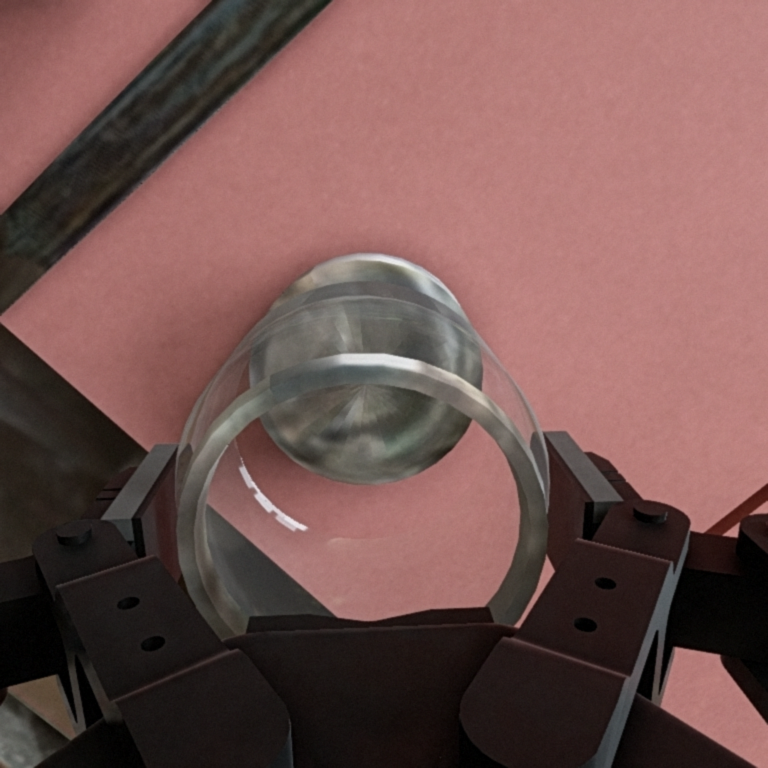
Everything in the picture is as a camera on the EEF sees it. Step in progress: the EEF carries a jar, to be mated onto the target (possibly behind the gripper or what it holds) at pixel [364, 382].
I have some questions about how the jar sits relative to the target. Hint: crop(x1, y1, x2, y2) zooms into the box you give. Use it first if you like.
crop(160, 130, 530, 500)
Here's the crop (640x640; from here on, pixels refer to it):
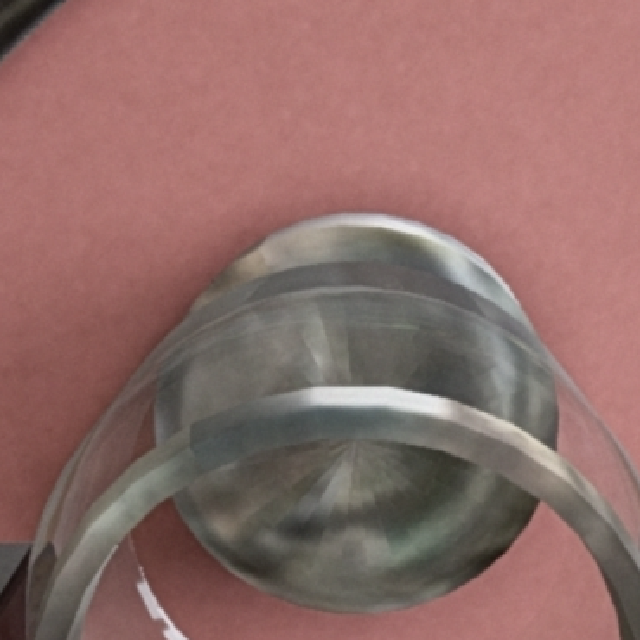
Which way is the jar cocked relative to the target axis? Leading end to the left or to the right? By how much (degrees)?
Left, 1.5 degrees
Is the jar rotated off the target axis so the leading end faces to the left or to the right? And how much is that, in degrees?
Left, 1.5 degrees
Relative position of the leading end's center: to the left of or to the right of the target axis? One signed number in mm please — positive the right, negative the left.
0.6
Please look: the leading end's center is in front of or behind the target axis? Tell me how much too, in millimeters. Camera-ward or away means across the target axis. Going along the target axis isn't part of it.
Behind, 5.0 mm
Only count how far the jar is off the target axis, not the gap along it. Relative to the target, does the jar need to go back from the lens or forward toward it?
Forward toward the lens, 5.0 mm.
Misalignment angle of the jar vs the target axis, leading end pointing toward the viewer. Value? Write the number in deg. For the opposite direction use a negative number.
-0.5
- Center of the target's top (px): (354, 437)
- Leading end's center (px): (352, 507)
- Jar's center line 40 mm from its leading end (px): (352, 620)
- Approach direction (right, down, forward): [0.00, -0.29, 0.96]
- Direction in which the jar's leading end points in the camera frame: [-0.03, -0.28, 0.96]
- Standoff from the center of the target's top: 21.0 mm
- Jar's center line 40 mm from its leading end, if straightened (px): (343, 622)
